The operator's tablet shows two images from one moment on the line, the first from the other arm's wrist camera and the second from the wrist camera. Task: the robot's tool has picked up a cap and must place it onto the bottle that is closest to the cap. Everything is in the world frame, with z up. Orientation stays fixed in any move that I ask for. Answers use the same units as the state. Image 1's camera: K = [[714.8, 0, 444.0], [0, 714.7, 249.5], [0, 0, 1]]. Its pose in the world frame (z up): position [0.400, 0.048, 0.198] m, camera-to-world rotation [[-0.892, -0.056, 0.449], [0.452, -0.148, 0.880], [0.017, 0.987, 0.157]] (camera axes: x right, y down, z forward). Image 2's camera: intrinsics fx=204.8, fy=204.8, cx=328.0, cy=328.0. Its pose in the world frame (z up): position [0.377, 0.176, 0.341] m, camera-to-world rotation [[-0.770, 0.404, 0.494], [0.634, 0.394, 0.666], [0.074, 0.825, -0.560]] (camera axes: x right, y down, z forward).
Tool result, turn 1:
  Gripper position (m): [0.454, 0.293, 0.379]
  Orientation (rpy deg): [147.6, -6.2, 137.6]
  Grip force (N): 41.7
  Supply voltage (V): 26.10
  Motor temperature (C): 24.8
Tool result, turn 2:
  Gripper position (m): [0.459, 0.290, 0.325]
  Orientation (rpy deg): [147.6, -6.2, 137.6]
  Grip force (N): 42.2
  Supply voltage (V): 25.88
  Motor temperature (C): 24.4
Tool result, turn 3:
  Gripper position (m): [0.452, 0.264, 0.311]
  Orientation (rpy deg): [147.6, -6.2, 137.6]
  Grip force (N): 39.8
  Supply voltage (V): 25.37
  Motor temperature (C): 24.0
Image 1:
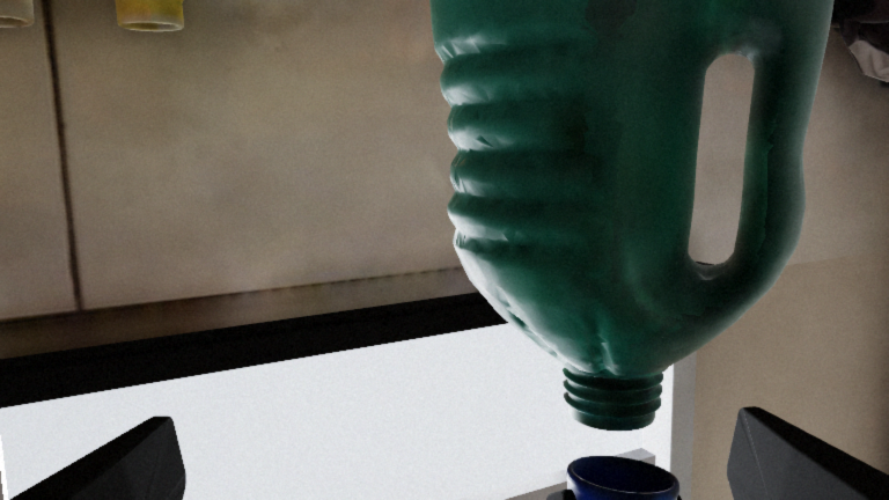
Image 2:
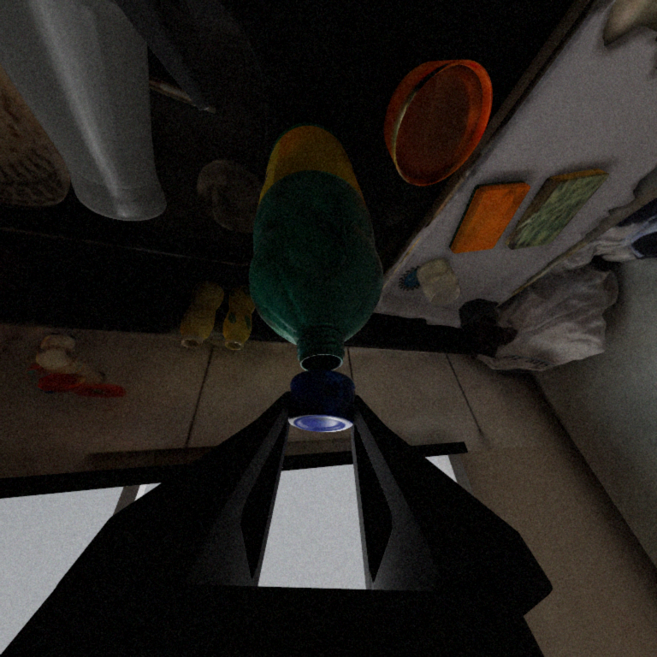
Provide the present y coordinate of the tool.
0.264 m
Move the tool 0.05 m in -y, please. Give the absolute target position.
[0.452, 0.214, 0.311]
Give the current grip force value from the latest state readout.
39.8 N
